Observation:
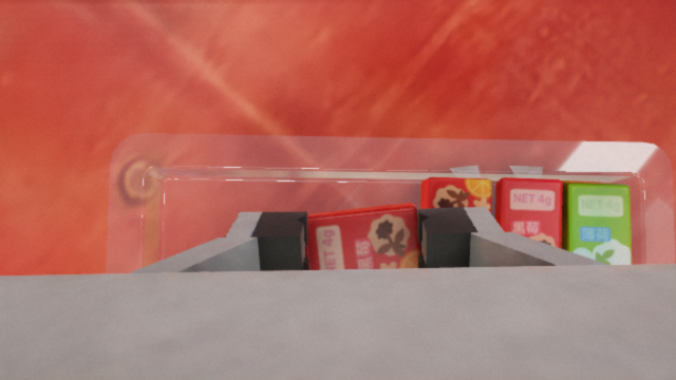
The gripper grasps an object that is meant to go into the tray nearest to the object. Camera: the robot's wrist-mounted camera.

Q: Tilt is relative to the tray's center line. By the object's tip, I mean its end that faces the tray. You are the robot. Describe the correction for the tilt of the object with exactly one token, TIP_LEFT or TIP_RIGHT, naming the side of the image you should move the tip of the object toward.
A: TIP_LEFT
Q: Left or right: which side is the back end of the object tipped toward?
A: Left
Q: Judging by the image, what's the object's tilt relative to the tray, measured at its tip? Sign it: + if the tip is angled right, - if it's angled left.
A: 5°
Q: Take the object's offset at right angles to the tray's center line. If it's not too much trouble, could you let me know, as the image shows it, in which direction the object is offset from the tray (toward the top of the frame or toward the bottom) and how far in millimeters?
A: Toward the bottom of the frame, 3 mm
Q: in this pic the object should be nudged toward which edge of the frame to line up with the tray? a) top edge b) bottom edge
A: a
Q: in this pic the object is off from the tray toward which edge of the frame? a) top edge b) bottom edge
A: b
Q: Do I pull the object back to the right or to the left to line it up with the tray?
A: right
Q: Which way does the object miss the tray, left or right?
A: left
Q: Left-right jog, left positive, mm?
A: -10 mm
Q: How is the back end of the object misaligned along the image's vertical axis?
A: Tilted down
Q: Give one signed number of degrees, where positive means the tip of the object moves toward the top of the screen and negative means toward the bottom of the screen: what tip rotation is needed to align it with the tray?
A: -11
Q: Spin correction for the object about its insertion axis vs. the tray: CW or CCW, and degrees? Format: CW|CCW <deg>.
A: CW 8
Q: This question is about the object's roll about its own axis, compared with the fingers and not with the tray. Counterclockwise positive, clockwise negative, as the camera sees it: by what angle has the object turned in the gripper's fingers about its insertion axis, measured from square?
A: 5°
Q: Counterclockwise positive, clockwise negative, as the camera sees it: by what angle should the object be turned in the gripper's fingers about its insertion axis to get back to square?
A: -5°
